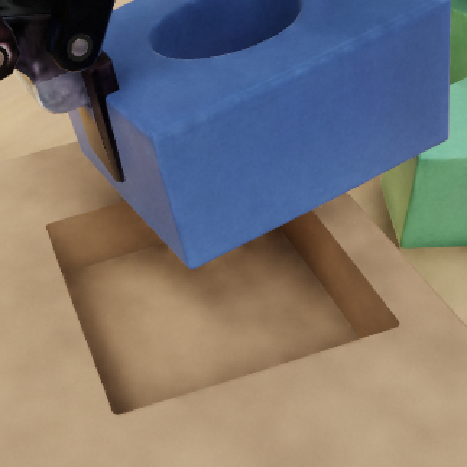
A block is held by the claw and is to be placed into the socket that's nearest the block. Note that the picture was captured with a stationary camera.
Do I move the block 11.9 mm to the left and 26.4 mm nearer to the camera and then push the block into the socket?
No. Tilt the block's top 9° to the right and 4° nearer to the camera, pivoting on its bottom. Roll it 8° clockwise, as seen from its top. Then make that move, and slide it straight in.
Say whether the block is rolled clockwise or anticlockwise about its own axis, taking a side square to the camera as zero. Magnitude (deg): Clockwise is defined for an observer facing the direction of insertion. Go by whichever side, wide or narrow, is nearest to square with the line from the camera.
anticlockwise, 25°
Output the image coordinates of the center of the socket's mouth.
(204, 268)
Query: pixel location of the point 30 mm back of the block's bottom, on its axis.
(225, 49)
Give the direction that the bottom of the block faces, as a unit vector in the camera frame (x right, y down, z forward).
[0.29, 0.74, 0.61]
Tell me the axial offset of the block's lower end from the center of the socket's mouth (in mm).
22.5 mm
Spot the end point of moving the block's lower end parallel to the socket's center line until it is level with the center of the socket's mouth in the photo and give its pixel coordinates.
(244, 207)
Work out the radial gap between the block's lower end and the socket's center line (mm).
28.9 mm
